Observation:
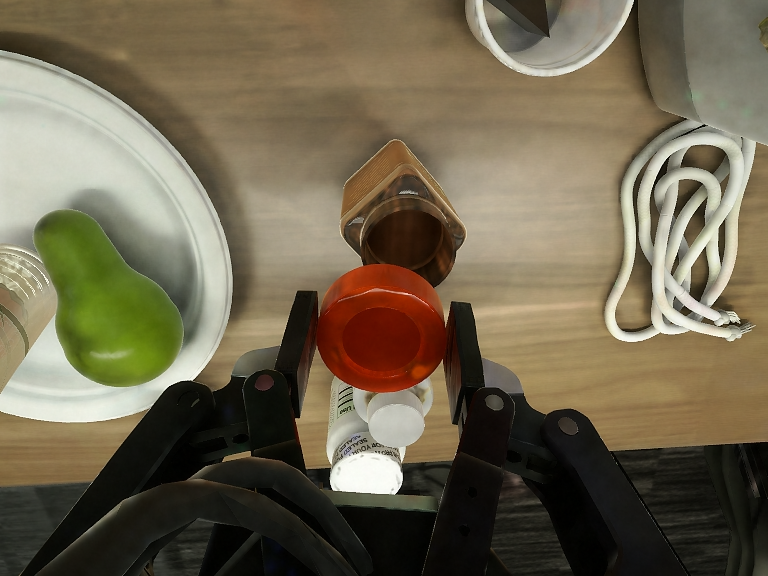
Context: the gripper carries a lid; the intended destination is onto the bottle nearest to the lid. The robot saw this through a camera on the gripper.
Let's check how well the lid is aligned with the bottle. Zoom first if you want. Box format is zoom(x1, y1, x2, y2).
zoom(230, 120, 520, 410)
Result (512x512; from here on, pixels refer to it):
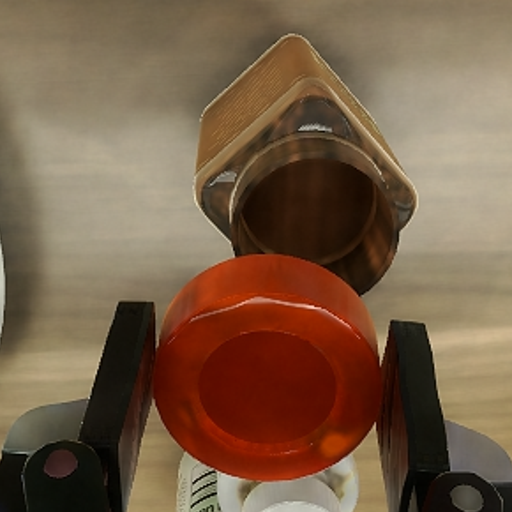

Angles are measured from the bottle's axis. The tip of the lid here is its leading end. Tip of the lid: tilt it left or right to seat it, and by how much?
Left by 3°

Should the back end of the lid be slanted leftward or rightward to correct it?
It should be slanted rightward.

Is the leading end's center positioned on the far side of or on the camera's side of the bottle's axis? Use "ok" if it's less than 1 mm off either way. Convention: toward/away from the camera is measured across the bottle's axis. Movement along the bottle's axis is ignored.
Far side

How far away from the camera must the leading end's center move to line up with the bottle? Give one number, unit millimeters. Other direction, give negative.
-14.4

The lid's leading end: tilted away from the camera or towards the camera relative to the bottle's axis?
Towards

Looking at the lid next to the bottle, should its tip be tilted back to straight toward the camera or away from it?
Its tip should be tilted back away from the camera.

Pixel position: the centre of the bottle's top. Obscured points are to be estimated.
[315, 234]

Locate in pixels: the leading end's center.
[268, 351]

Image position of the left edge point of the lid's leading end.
[160, 364]

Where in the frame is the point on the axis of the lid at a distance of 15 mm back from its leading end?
[267, 394]

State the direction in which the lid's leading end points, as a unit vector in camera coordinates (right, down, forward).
[0.01, -0.48, 0.87]

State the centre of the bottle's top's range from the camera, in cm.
19.4 cm

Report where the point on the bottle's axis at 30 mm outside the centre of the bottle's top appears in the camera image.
[330, 292]

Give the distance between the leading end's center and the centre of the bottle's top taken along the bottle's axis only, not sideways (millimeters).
23.0 mm

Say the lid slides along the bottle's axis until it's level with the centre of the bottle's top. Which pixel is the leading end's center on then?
[264, 302]

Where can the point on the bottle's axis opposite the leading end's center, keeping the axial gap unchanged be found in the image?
[326, 277]

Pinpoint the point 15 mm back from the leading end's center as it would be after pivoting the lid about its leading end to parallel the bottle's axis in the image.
[271, 390]

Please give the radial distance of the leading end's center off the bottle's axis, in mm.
19.8 mm
